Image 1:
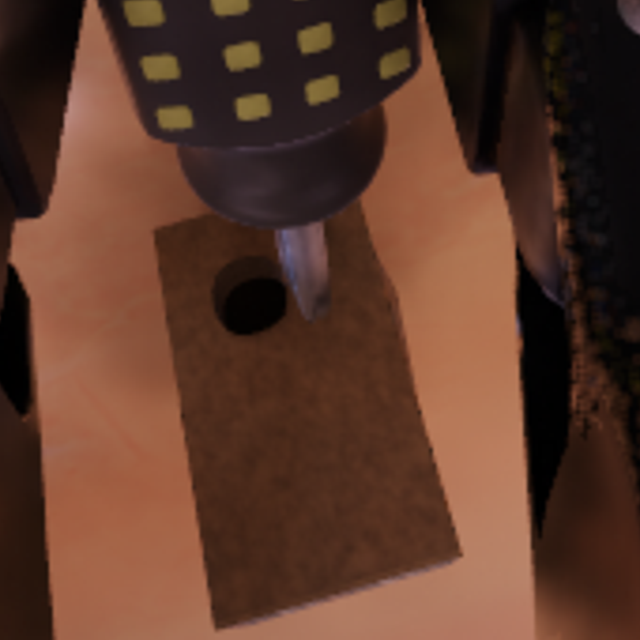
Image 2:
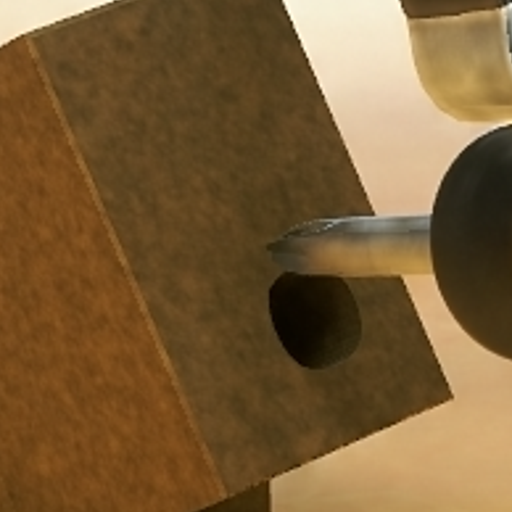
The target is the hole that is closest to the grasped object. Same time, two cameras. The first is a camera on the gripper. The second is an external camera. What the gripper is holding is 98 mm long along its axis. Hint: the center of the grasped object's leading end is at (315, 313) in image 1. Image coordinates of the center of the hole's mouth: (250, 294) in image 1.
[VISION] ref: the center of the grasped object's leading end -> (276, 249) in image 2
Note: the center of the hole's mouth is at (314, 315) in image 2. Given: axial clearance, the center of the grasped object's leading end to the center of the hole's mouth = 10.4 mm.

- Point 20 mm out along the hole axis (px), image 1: (232, 256)
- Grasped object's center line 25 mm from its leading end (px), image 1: (297, 213)
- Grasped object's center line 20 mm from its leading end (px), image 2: (393, 246)
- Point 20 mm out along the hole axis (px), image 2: (420, 268)
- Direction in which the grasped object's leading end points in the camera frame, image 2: [-0.63, 0.04, 0.78]
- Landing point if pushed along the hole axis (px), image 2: (223, 274)
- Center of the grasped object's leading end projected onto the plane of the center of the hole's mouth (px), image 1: (320, 330)

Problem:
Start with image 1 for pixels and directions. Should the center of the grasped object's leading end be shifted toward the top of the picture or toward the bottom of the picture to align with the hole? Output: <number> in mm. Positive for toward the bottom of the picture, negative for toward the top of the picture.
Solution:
-5.4

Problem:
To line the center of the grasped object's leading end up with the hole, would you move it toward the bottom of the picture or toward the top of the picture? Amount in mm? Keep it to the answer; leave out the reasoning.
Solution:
5.4 mm up

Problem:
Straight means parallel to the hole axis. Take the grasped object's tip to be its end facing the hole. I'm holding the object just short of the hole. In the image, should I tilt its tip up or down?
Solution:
Up

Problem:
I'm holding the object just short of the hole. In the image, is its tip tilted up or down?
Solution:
Down

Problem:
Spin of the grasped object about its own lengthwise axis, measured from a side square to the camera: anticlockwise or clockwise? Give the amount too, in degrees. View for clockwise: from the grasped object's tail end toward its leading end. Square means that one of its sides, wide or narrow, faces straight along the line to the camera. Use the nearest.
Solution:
15 degrees anticlockwise

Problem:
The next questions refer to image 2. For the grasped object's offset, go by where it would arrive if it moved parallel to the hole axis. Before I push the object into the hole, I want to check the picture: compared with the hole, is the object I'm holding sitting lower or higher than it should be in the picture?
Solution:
higher

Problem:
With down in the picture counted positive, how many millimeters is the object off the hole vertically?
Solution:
-8.1 mm
